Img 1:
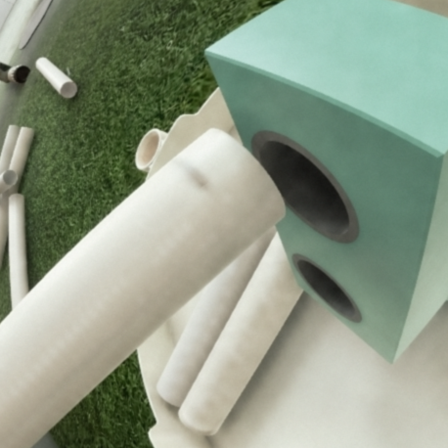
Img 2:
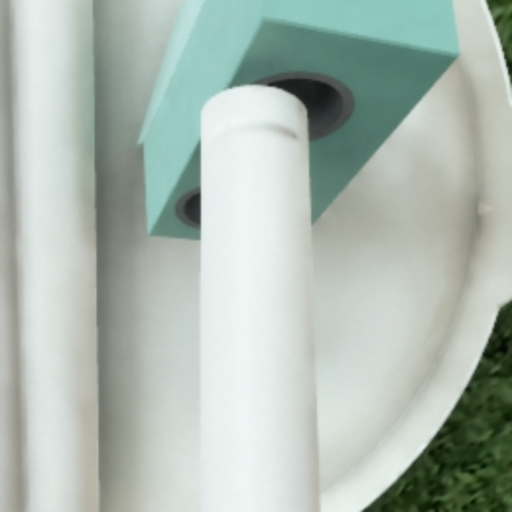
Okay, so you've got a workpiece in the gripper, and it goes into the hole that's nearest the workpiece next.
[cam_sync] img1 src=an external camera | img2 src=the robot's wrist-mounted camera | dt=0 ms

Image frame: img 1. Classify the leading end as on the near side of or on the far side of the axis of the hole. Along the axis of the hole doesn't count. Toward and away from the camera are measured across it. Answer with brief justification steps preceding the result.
Img 1: leading end at x=246, y=173, hole at x=302, y=189
Img 2: leading end at x=254, y=116, hole at x=292, y=110
Let g be the gap along the axis, d the offset away from img 1's camera, and s the offset downward in img 1
s ≈ -12.5 mm
In img 1 it looks 7.5 mm out along the axis: 0.93 g + 0.37 d + 0.03 s = 7.5
In img 2 it looks -10.6 mm across the axis (right is positive): -0.89 d + 0.46 s = -10.6
Solving: g = 6.3 mm, d = 5.4 mm
So: Far side

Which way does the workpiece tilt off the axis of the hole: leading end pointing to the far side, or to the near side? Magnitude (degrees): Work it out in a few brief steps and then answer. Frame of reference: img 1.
If it were straight, the workpiece would be seen about 72° from end-on
It's seen about 75° from end-on
Its back end leans 75 - 72 = 3° to the far side, so its leading end points to the near side
So: Near side, 3 degrees

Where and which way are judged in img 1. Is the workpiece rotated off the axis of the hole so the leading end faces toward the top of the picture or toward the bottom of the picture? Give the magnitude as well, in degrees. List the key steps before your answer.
Leading end at x=246, y=173
50 mm back along its center line: x=99, y=303
If it were straight, that would be at x=101, y=309
The difference has a component of 6.3 px toward the top of the picture
At about 3.97 px/mm, that's 6.3 / 3.97 = 1.6 mm
Its back end leans asin(1.6 / 50) = 2° that way, so its leading end points toward the bottom of the picture
So: Down, 2 degrees

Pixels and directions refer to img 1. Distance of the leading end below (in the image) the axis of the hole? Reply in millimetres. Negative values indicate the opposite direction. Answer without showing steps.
-12.5
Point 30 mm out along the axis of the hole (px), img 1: x=214, y=272
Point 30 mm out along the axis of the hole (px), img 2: x=300, y=204
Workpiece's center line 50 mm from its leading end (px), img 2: x=256, y=283
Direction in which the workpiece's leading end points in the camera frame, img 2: [-0.02, -0.96, 0.27]
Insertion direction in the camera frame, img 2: [-0.08, -0.96, 0.27]
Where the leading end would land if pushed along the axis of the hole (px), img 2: x=252, y=96
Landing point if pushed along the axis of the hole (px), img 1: x=263, y=158

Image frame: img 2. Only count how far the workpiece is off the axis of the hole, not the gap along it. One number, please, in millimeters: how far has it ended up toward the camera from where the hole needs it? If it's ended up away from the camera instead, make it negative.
+8.3 mm
